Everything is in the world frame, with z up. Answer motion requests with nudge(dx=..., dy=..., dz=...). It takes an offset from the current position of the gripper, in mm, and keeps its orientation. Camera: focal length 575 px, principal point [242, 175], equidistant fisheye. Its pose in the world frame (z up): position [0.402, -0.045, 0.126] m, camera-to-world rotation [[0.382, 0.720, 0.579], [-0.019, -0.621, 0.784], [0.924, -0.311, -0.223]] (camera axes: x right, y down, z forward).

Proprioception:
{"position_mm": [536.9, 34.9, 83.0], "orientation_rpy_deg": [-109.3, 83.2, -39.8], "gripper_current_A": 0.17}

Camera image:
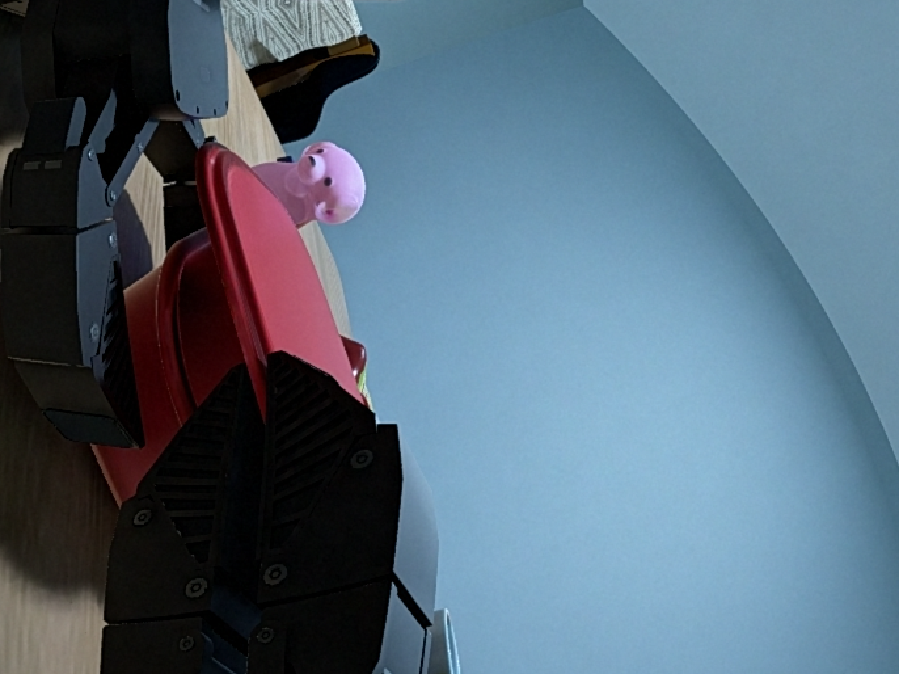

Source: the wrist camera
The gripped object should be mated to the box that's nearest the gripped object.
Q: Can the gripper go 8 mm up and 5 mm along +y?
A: nudge(dx=0.0, dy=5.0, dz=8.0)
